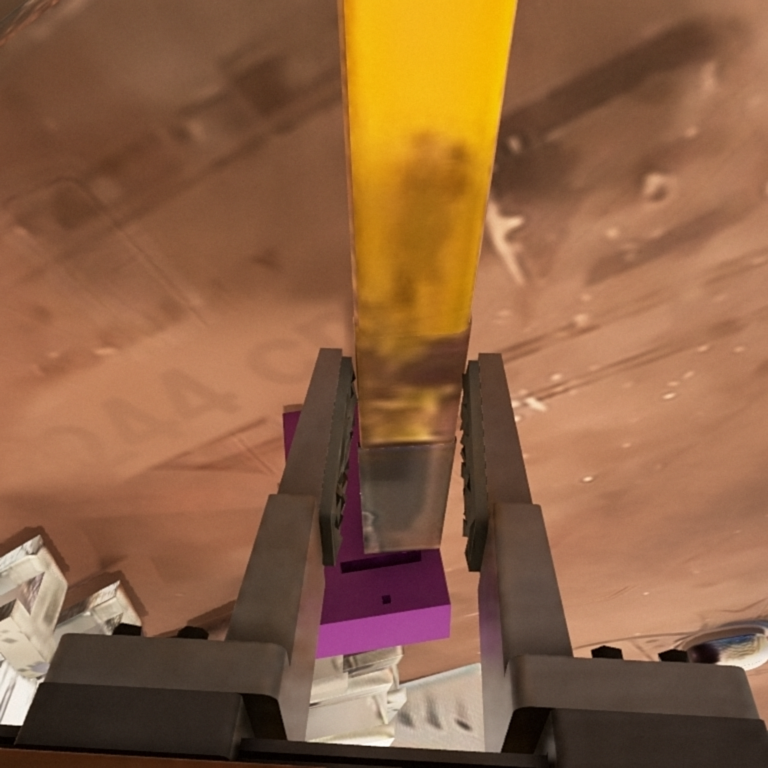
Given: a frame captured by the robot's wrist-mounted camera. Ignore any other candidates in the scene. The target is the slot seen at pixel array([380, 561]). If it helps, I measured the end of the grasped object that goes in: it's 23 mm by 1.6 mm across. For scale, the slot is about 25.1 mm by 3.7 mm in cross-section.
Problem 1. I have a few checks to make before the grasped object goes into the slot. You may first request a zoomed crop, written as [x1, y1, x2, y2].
[280, 380, 500, 600]
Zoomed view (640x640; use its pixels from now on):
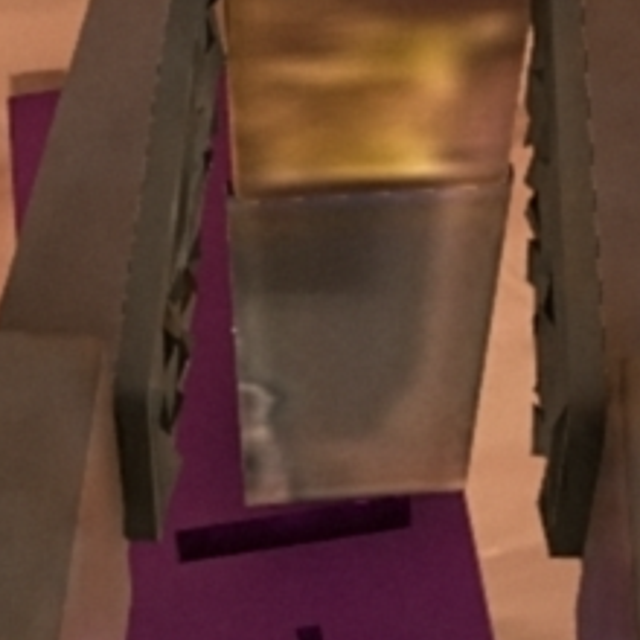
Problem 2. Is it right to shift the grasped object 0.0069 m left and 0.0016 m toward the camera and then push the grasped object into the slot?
No. Swing the grasped object's rear end 3 degrees left, pivoting on its leading end. Roll it 4 degrees counterclockwise, as seen from its rear end. Then make that move, and guide it straight in.
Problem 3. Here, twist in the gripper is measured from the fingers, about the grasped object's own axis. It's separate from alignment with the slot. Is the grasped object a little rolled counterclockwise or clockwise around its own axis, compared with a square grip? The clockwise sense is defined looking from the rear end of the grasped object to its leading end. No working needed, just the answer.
counterclockwise
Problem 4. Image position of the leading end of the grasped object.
[355, 491]
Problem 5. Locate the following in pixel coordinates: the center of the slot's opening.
[293, 528]
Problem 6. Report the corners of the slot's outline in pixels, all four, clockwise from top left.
[173, 530], [409, 494], [415, 526], [176, 564]
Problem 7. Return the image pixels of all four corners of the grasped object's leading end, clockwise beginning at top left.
[247, 491], [462, 475], [463, 490], [248, 506]
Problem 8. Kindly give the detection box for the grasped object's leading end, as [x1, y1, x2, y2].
[247, 475, 463, 506]
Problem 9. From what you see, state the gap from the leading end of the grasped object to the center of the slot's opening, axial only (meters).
0.0039 m
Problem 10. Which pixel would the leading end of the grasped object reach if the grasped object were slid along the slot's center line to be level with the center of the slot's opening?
[357, 506]
